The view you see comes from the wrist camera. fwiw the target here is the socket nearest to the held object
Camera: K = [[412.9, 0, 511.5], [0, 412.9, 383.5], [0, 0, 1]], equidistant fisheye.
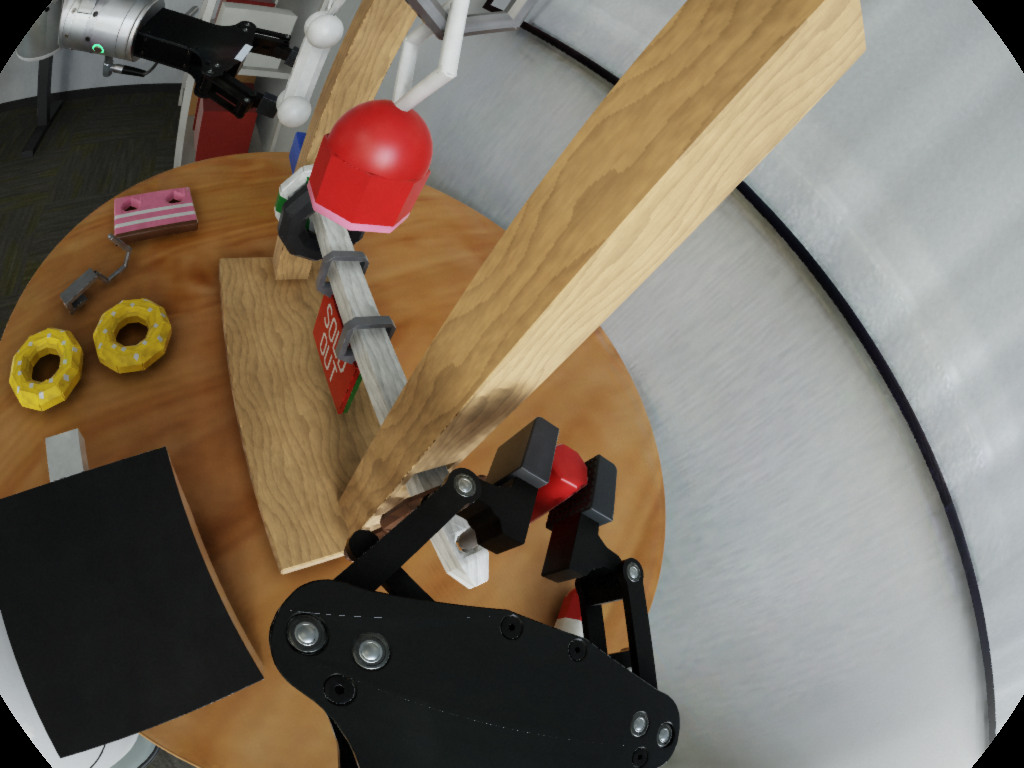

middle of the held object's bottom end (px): x=461, y=545
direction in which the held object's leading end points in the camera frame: [-0.58, 0.62, 0.53]
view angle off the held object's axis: 38°

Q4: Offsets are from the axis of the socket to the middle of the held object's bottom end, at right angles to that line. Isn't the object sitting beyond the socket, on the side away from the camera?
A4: No

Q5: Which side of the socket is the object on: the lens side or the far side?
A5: the lens side
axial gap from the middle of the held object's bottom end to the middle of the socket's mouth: 0.0035 m
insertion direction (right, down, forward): [-0.52, 0.56, 0.64]
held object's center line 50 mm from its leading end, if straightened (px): x=547, y=492
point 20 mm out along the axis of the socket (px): x=494, y=525

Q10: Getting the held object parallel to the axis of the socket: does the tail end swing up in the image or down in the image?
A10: down

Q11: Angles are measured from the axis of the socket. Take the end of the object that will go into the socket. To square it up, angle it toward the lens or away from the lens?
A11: Away from the lens
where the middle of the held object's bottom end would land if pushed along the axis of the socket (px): x=457, y=547
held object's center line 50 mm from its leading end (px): x=556, y=475
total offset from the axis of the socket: 0.0047 m
